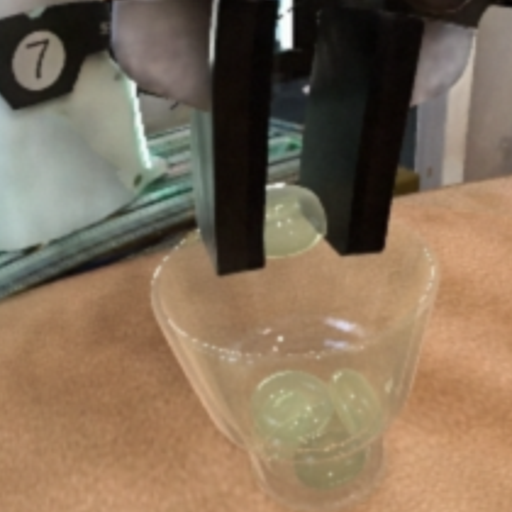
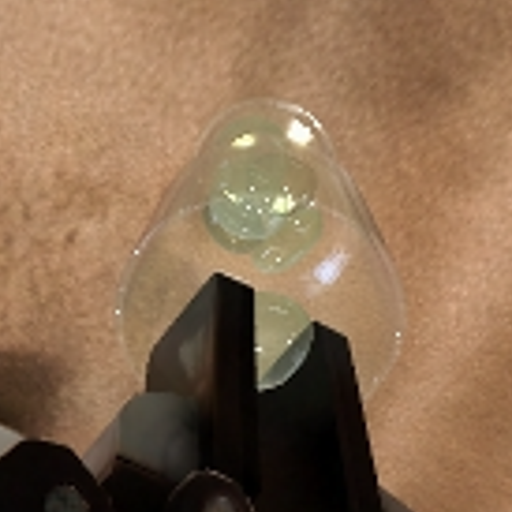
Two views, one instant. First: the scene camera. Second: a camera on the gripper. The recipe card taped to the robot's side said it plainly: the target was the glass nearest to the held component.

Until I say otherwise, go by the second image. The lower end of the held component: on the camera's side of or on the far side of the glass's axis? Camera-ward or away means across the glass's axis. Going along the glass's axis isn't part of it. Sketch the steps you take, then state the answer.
The second image: leading end at [257, 325], glass at [260, 321]
The first image: leading end at [278, 237], glass at [293, 260]
Let g be the gap along the axis, d the offset away from the second image's camera, and s the offset to the right in the second image
s ≈ -0.5 mm
In the second image it looks 0.7 mm out along the axis: 0.62 g + 0.78 d = 0.7
In the first image it looks 4.1 mm out along the axis: 0.87 g - 0.31 d + 0.39 s = 4.1
Solving: g = 4.1 mm, d = -2.4 mm
Final answer: camera's side

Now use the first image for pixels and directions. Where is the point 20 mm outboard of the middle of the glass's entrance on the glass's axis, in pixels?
[285, 149]

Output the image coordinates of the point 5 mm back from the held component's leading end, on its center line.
[277, 211]

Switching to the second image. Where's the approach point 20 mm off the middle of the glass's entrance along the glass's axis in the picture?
[258, 410]

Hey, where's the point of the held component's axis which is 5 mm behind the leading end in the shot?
[257, 347]

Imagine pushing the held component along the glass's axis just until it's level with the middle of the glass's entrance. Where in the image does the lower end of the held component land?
[258, 309]

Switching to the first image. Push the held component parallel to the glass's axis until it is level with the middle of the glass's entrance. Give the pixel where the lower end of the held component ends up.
[280, 258]
